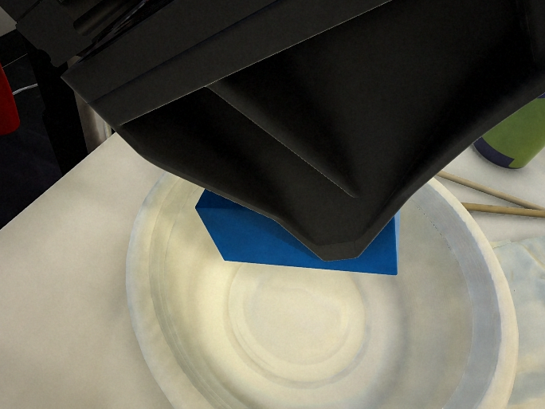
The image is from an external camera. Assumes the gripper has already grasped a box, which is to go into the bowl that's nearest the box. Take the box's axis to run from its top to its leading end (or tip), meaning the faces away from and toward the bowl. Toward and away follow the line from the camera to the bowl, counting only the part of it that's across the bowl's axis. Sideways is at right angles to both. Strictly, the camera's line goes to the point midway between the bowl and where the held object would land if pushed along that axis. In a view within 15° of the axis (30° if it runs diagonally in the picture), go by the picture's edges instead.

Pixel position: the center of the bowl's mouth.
(332, 251)
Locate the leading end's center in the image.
(312, 234)
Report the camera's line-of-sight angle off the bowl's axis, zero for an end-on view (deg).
36
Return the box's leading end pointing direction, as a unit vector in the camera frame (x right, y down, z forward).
[0.23, 0.72, 0.65]
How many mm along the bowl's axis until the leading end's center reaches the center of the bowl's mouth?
15.8 mm
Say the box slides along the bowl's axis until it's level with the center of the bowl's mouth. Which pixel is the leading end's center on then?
(301, 255)
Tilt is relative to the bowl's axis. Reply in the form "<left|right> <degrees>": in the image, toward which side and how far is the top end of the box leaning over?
left 25
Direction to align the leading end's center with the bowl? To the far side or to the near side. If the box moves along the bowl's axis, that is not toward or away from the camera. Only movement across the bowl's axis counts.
Far side
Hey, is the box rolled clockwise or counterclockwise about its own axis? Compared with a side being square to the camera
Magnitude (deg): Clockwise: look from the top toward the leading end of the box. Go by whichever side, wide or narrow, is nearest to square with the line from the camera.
23° clockwise
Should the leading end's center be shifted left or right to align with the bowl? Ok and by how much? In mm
9.8 mm right
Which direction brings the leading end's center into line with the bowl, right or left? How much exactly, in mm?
9.8 mm right
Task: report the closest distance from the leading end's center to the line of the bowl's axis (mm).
13.4
